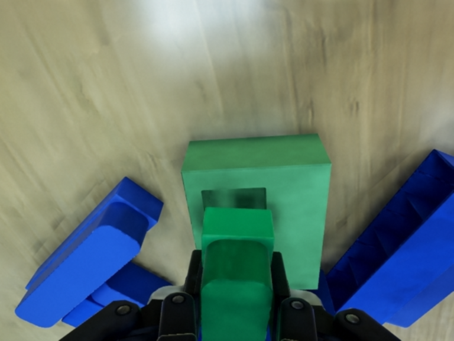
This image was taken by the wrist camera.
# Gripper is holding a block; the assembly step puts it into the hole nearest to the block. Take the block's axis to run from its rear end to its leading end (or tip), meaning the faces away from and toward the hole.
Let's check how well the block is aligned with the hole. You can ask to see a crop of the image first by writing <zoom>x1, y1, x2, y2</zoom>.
<zoom>150, 121, 370, 341</zoom>
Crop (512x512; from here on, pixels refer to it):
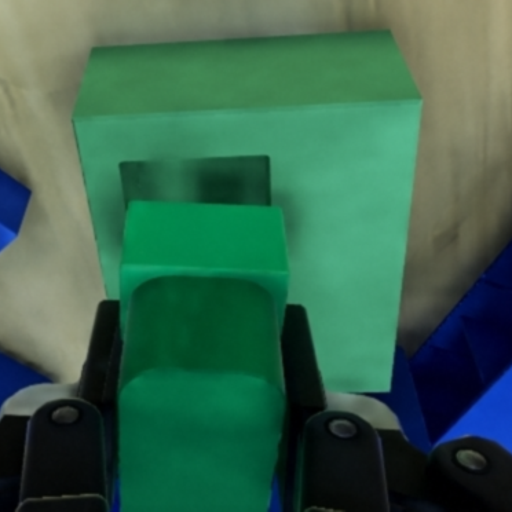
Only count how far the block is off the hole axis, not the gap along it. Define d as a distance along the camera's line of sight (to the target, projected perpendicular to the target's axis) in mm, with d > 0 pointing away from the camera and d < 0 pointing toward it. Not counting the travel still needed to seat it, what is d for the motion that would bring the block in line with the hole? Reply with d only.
2
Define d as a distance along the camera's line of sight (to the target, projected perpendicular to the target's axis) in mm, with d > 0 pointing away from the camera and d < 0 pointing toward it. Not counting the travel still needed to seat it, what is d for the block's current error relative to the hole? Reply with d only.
-2
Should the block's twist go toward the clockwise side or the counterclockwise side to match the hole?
counterclockwise
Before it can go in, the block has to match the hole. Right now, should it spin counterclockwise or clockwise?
counterclockwise
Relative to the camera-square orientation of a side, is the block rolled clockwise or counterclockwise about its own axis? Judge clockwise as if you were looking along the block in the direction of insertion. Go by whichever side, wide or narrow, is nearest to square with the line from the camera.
Clockwise
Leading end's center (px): [198, 311]
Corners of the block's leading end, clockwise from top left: [128, 199], [282, 206], [256, 402], [130, 396]
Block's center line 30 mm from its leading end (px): [196, 431]
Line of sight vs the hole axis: 44°
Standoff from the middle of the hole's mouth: 16 mm
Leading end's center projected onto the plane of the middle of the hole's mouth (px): [199, 260]
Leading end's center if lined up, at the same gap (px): [202, 316]
